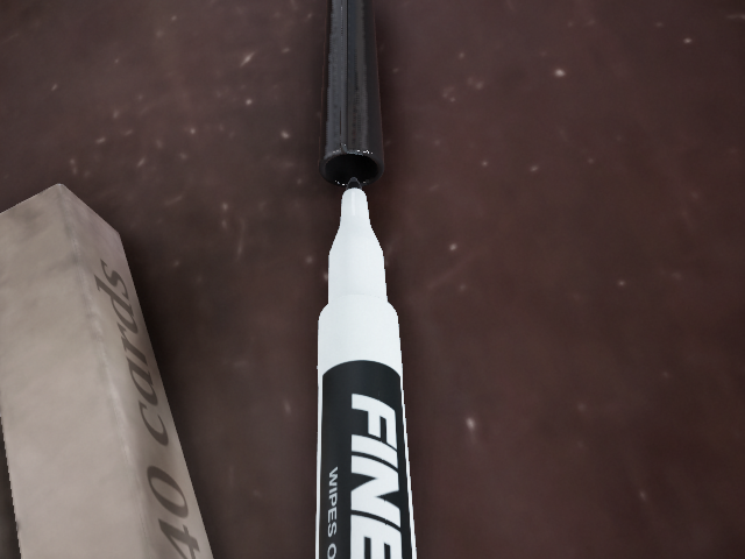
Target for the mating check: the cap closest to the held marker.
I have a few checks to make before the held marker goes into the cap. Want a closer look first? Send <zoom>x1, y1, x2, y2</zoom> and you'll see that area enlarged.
<zoom>230, 80, 460, 310</zoom>
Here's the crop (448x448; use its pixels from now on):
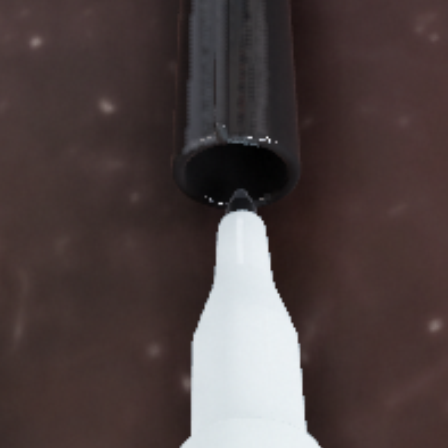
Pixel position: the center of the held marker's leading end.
(240, 191)
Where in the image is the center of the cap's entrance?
(236, 176)
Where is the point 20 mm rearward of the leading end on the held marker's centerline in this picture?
(245, 342)
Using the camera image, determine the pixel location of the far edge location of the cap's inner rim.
(236, 205)
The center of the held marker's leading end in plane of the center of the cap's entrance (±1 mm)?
Yes
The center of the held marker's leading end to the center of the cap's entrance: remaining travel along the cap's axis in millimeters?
0 mm
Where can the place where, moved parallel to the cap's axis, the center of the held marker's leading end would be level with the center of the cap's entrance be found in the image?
(240, 190)
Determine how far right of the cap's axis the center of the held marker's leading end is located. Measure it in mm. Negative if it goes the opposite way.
0
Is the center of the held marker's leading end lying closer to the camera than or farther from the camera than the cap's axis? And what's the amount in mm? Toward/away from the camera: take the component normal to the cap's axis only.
2 mm farther
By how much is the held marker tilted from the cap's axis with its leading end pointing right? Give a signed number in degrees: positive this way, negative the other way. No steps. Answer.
-1
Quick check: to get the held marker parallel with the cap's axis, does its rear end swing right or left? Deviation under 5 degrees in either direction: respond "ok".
ok
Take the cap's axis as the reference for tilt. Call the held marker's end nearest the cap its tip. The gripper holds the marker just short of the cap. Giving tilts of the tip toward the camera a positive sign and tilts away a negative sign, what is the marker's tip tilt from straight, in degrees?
-20°
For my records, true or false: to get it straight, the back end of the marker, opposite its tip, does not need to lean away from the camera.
False
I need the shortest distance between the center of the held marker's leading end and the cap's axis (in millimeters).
2
